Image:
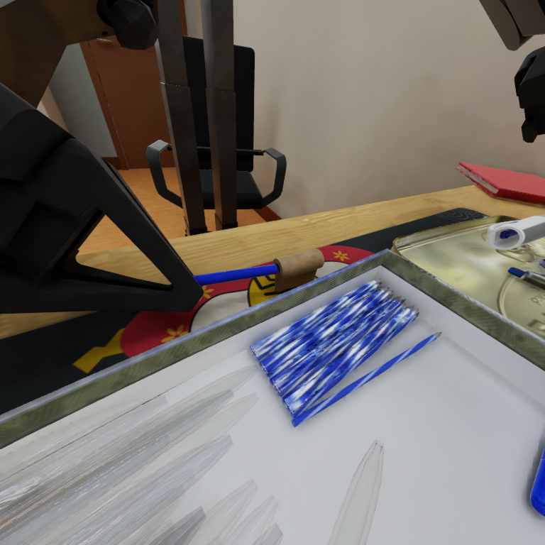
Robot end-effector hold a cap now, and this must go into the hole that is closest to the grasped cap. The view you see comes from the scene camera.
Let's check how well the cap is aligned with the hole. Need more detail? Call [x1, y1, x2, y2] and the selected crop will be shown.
[220, 230, 320, 330]
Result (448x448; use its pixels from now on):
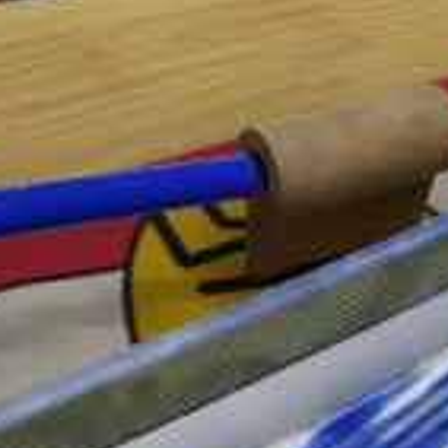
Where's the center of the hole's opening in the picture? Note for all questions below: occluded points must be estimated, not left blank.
[257, 175]
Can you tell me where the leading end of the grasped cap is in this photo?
[249, 175]
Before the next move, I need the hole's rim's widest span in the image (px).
52
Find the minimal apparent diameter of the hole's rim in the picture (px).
22
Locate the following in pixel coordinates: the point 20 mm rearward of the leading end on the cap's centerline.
[122, 194]
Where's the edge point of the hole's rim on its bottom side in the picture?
[264, 200]
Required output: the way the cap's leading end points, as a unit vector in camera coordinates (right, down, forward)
[0.90, -0.14, 0.42]
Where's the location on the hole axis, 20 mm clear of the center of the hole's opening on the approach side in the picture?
[137, 206]
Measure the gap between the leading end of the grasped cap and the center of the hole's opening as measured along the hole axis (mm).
3.3
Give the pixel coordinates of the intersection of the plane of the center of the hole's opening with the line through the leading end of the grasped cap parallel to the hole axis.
[268, 170]
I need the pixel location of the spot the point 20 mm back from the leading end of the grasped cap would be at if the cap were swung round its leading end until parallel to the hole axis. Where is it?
[124, 207]
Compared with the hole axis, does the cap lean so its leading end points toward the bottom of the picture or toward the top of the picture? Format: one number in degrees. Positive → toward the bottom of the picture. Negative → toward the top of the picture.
5
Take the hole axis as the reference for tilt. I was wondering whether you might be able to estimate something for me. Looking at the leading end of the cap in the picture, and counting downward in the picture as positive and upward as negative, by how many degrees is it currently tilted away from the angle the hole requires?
+5°
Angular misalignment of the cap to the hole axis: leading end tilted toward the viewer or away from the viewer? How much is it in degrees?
1° away
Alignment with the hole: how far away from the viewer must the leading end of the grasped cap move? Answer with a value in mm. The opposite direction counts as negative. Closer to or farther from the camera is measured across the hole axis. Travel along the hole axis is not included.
4.0
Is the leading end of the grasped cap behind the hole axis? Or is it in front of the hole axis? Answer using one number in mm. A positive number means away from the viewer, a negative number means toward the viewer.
-4.0
